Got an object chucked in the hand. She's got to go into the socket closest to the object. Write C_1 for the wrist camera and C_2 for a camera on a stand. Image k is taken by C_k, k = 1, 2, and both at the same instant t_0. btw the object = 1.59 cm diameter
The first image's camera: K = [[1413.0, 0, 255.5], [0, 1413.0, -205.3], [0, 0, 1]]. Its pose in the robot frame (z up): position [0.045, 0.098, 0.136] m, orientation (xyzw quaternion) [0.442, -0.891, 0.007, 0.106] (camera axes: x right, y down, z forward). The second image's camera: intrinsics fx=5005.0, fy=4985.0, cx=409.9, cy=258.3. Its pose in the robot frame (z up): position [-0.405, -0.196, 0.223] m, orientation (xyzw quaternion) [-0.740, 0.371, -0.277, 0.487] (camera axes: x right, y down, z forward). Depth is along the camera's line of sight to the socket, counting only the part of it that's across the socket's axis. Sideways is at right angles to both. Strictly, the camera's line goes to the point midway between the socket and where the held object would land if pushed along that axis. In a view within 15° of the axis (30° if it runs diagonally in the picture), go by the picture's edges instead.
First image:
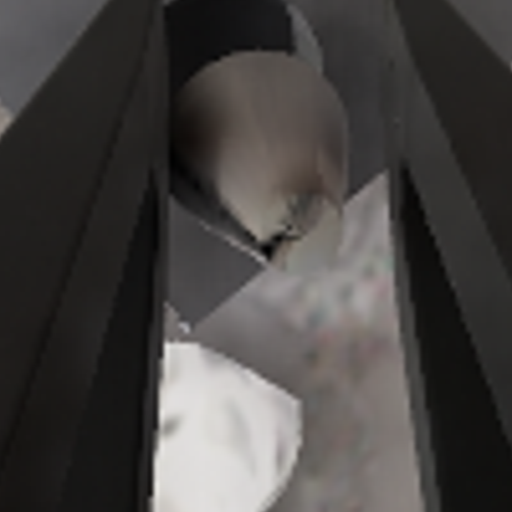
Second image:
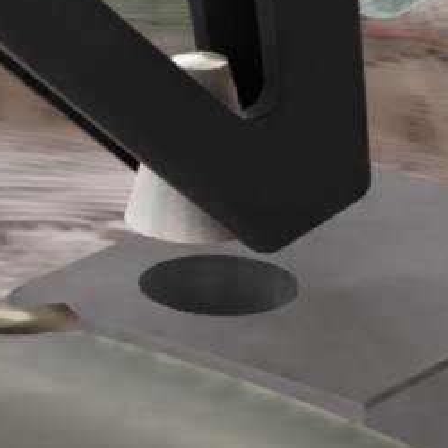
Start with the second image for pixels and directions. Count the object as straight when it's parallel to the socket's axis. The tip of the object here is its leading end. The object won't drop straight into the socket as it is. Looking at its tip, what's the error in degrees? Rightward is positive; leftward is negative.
+1.9°
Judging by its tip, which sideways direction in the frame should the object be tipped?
Left
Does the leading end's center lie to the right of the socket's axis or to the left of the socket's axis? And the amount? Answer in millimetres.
Left, 3 mm
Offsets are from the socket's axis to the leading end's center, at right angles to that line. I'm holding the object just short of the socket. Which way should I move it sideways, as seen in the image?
Right.
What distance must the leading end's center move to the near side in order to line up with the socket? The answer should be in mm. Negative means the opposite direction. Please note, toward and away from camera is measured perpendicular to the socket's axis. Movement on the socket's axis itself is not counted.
-2
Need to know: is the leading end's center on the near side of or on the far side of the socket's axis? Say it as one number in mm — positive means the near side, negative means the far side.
2
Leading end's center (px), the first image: (254, 143)
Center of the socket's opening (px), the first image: (225, 81)
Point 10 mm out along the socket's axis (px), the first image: (246, 115)
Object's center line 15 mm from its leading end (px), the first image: (294, 217)
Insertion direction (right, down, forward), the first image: [-0.19, -0.08, 0.98]
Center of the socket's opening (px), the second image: (219, 284)
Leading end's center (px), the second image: (198, 219)
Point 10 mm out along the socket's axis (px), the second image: (222, 200)
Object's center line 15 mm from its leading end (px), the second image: (198, 89)
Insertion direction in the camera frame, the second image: [-0.05, 0.93, 0.37]
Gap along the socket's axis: 8 mm
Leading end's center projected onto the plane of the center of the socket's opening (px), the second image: (195, 290)
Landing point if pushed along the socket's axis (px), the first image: (236, 113)
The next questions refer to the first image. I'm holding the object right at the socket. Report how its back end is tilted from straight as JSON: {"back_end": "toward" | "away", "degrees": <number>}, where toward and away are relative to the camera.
{"back_end": "away", "degrees": 1.5}
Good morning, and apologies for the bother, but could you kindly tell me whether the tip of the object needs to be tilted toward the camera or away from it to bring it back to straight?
Away
